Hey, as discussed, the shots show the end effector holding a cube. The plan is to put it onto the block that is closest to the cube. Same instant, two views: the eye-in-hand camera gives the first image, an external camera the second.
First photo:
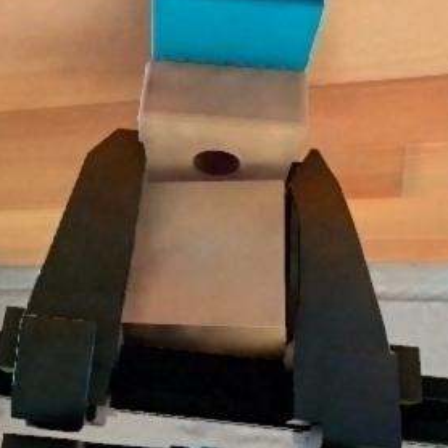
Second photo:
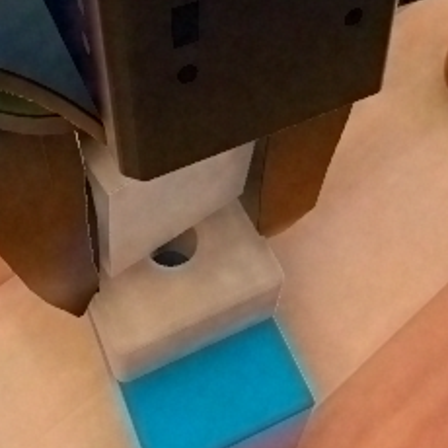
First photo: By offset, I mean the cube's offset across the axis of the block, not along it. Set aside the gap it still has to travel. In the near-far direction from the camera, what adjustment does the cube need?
Move it nearer the camera.

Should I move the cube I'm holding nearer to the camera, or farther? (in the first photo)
I should move it nearer.

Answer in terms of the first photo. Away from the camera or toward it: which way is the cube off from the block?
away

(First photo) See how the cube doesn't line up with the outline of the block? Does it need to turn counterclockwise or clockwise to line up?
clockwise

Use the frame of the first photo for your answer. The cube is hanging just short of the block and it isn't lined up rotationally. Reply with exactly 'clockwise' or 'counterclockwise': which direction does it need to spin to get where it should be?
clockwise

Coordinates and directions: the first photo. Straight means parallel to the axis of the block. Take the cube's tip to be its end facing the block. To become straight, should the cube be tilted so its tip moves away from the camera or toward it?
It should be tilted so its tip moves toward the camera.

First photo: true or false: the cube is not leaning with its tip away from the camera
false
